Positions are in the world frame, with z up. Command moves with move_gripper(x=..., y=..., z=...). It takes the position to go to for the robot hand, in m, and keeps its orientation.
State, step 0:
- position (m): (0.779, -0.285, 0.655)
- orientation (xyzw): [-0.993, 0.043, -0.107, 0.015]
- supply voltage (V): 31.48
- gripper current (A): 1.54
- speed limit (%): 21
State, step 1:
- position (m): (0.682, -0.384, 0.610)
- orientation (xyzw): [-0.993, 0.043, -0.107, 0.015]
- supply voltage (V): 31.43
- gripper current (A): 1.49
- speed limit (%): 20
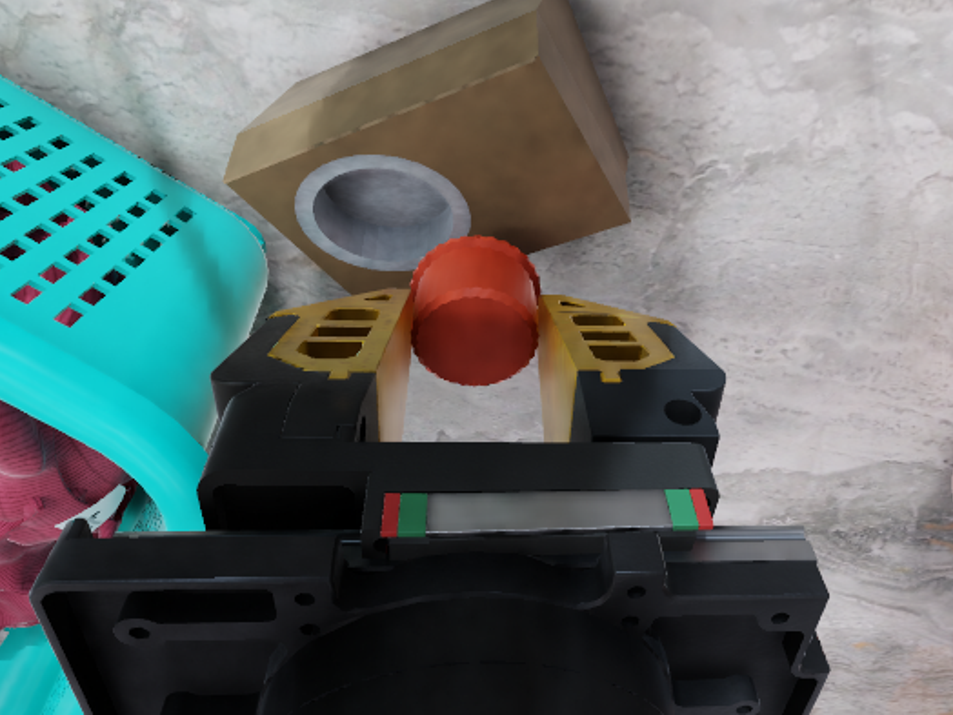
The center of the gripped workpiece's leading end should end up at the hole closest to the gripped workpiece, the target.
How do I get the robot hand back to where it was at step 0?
move_gripper(x=0.779, y=-0.285, z=0.655)

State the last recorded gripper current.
1.49 A

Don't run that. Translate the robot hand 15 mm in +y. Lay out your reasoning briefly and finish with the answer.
Now at (0.682, -0.384, 0.610)
Move by (0.000, 0.015, 0.000)
x: 0.682 + 0.000 = 0.682
y: -0.384 + 0.015 = -0.369
z: 0.610 + 0.000 = 0.610
Answer: move_gripper(x=0.682, y=-0.369, z=0.610)
